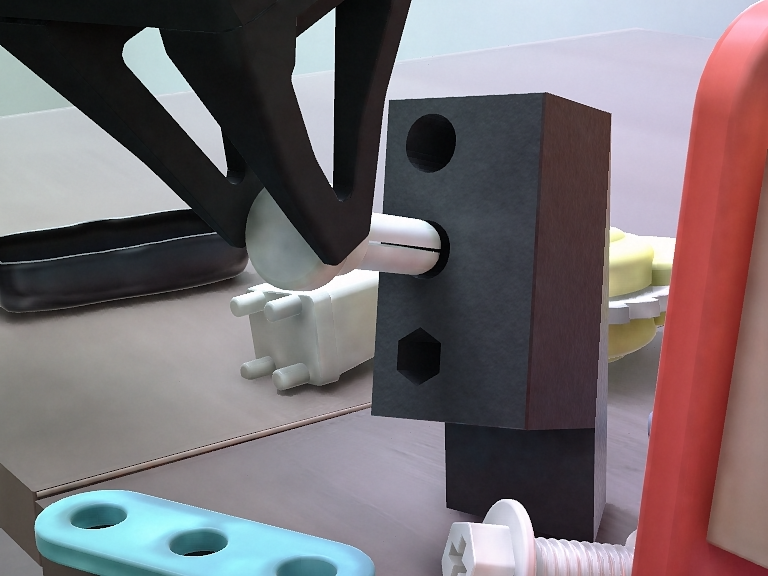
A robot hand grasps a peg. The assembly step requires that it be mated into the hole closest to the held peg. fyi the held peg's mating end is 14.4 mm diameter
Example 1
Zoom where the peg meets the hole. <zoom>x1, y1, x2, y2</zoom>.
<zoom>320, 170, 480, 330</zoom>
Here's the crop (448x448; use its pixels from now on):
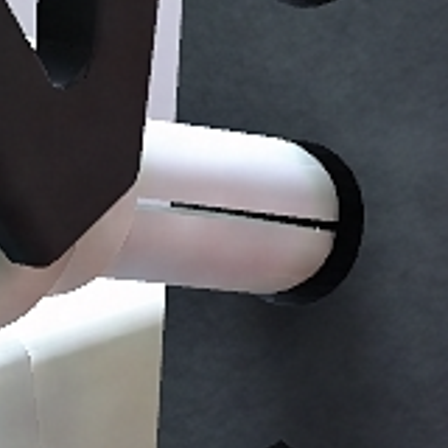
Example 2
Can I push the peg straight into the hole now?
Yes. It's lined up and straight, so slide it straight in.
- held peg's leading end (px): (284, 218)
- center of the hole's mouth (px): (293, 223)
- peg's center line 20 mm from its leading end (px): (158, 202)
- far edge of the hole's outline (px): (224, 213)
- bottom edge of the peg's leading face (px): (274, 291)
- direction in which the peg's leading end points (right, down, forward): [0.58, 0.05, 0.81]
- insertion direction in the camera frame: [0.57, 0.06, 0.82]
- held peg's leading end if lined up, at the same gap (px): (284, 222)
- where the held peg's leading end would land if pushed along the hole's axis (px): (292, 219)
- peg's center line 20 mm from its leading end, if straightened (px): (160, 200)
